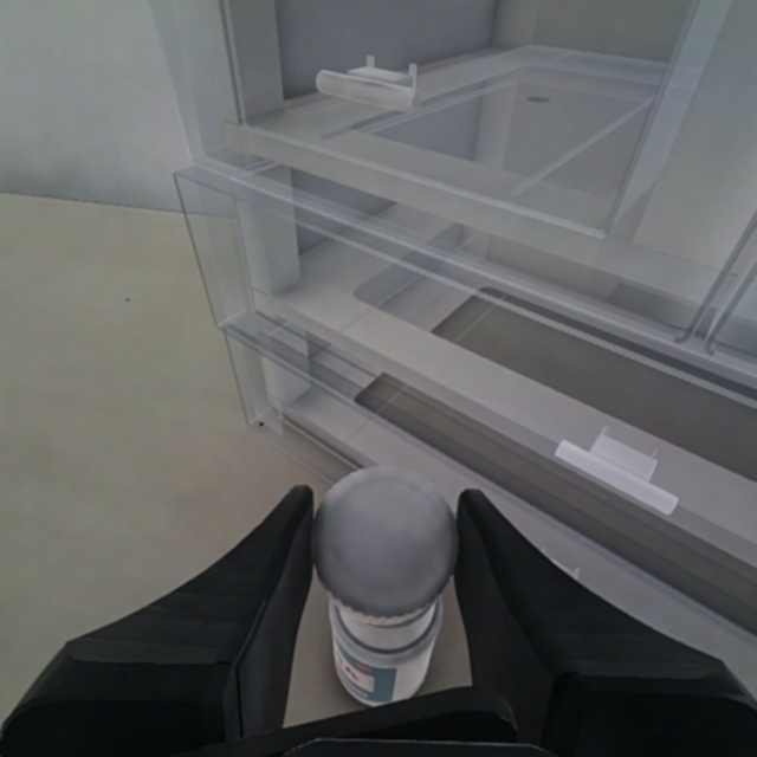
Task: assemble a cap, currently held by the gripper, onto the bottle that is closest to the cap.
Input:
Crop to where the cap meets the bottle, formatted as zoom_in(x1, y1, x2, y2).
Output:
zoom_in(230, 467, 520, 757)
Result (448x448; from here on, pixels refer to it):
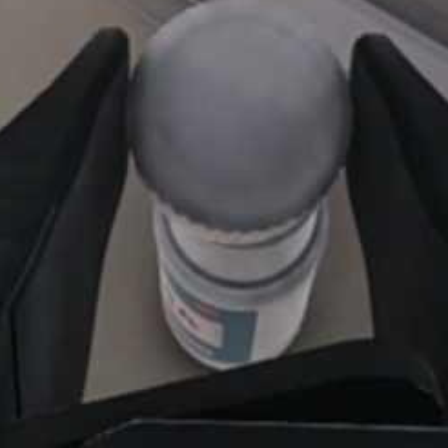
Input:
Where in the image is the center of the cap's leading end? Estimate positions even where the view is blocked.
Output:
(234, 130)
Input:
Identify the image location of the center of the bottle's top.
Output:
(244, 164)
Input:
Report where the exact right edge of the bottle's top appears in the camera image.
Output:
(325, 172)
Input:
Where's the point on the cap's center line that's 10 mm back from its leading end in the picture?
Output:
(237, 116)
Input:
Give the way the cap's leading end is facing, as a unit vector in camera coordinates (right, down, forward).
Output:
[-0.04, 0.53, 0.85]
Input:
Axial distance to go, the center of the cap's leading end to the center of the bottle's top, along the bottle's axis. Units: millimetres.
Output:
17.0 mm
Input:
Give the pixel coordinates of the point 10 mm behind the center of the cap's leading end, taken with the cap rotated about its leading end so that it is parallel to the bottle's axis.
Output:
(236, 100)
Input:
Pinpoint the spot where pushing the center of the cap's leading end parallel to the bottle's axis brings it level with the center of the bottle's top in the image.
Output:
(231, 174)
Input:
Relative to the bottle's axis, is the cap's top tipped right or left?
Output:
Right
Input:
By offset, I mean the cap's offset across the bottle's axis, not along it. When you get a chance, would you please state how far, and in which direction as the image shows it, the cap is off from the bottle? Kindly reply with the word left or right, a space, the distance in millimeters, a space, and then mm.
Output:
left 2.4 mm
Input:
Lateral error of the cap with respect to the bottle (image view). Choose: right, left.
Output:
Left
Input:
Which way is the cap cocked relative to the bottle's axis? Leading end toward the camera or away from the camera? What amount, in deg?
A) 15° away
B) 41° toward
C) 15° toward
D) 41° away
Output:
A
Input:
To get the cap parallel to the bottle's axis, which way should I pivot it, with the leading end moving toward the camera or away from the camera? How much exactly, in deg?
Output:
15° toward
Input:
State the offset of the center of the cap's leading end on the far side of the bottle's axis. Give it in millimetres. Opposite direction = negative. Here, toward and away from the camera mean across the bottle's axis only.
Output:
-2.0
